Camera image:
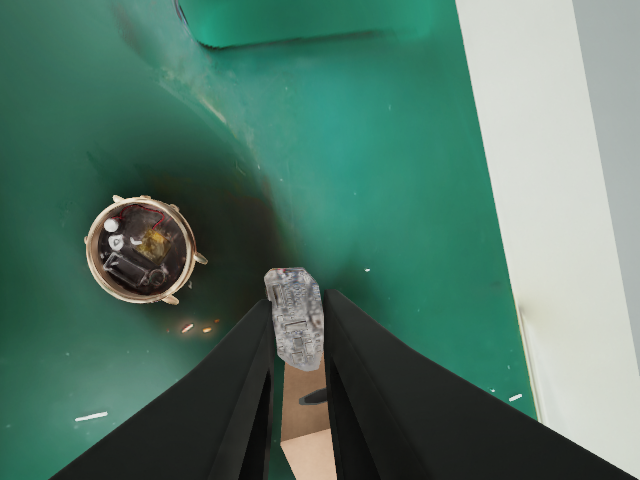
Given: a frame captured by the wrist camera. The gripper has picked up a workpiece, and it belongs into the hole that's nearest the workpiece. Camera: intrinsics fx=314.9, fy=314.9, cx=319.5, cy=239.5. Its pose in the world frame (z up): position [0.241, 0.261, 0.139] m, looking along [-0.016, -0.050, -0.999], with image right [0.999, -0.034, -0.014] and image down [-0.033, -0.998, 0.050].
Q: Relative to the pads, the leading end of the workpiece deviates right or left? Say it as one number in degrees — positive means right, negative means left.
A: 11

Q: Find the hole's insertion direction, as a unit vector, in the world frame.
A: [0.24, -0.93, -0.29]

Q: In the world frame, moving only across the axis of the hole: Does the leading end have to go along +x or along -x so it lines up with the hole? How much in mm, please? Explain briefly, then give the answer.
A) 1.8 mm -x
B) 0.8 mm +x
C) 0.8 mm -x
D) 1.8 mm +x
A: Move right ≈ 2.8 mm, along [0.94, 0.30, -0.18]
Move farther from the camera ≈ 3.4 mm, along [-0.25, 0.23, -0.94]
x: 2.8 × 0.94 + 3.4 × -0.25 = 1.8 mm
Final answer: D

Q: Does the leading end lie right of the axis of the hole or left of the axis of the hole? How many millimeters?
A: Left, 2.8 mm

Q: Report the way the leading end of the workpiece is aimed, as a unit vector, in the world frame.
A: [0.14, -0.95, -0.28]

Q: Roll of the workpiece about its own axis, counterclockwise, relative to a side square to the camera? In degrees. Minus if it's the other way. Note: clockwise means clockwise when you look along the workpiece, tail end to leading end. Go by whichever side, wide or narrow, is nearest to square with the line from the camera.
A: -7

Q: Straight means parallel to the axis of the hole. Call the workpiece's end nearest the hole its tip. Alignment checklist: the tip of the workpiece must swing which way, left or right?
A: right

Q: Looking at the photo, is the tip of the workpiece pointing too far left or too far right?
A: It's pointing too far left.

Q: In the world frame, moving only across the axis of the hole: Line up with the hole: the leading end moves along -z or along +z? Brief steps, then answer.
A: Move right ≈ 2.8 mm, along [0.94, 0.30, -0.18]
Move farther from the camera ≈ 3.4 mm, along [-0.25, 0.23, -0.94]
z: 2.8 × -0.18 + 3.4 × -0.94 = -3.7 mm
Final answer: -z

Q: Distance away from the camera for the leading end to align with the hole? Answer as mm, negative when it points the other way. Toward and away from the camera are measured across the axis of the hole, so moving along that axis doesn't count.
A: 3.4

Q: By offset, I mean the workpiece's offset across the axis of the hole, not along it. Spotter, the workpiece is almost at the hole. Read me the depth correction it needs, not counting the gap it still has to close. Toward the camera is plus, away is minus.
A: -3.4 mm
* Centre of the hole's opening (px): (330, 393)
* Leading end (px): (309, 370)
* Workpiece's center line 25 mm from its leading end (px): (289, 280)
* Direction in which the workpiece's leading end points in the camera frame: [0.17, 0.93, 0.33]

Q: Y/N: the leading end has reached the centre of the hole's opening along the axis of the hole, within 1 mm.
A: No
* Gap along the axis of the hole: 12.7 mm
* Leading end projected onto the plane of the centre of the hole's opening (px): (323, 407)
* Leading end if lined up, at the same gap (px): (317, 357)
